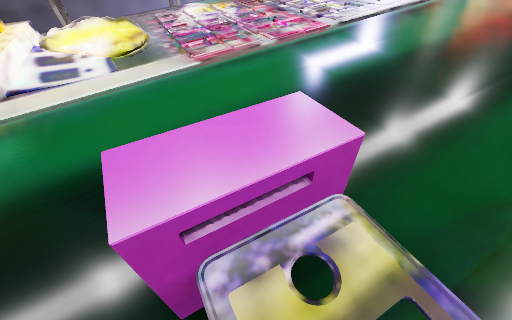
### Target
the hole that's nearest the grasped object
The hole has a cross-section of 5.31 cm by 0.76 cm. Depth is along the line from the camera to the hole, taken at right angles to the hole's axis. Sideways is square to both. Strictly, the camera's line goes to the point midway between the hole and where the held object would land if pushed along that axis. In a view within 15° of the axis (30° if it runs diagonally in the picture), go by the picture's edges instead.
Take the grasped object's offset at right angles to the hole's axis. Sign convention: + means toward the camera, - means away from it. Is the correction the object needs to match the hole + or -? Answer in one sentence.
The correction is -.
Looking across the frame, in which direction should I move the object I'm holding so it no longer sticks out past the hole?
To the left.
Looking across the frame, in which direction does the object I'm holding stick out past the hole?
To the right.
